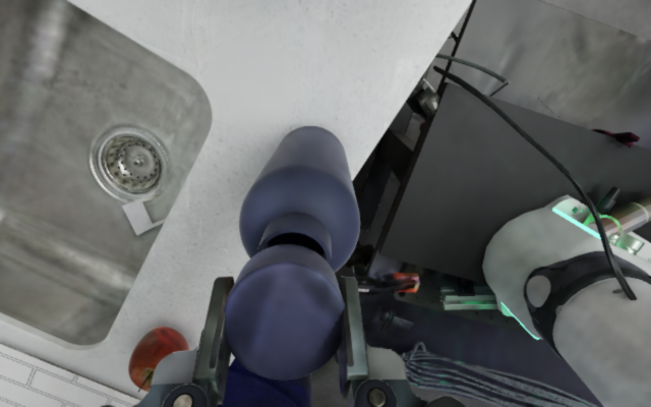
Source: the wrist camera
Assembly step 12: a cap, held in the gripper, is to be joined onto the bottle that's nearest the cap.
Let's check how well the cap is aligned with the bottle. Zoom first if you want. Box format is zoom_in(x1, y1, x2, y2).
zoom_in(200, 180, 370, 350)
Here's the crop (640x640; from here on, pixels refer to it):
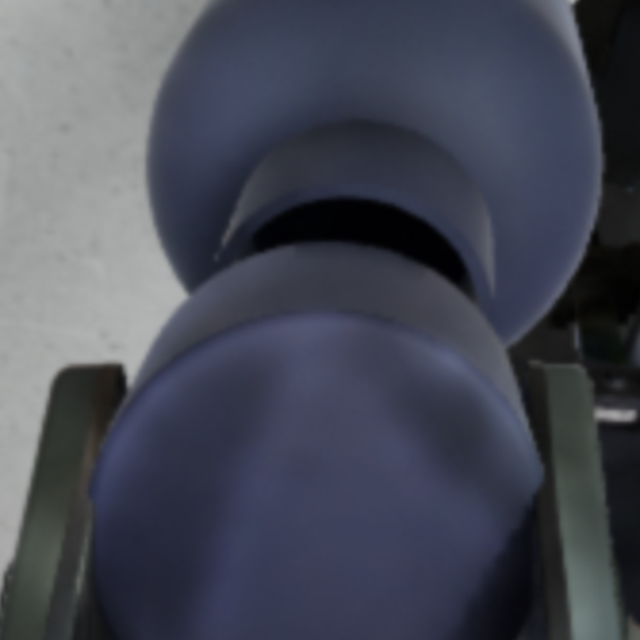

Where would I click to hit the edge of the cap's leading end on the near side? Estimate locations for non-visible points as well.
x=359, y=240

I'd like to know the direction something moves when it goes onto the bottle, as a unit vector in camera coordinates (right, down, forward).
[0.00, -0.34, 0.94]

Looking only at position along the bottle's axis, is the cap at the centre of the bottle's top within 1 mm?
no

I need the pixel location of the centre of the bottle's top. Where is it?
x=350, y=313

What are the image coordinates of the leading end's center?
x=328, y=427

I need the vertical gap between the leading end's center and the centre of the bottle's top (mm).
24.9 mm

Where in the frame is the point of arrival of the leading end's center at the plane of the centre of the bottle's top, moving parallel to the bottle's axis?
x=347, y=315

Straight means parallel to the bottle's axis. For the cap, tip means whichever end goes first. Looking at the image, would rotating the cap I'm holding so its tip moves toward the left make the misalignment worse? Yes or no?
Yes

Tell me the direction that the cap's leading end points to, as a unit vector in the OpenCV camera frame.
[-0.07, -0.13, 0.99]

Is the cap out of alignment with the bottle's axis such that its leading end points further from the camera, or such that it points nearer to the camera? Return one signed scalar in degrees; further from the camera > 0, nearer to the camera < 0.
13

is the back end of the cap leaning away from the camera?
no
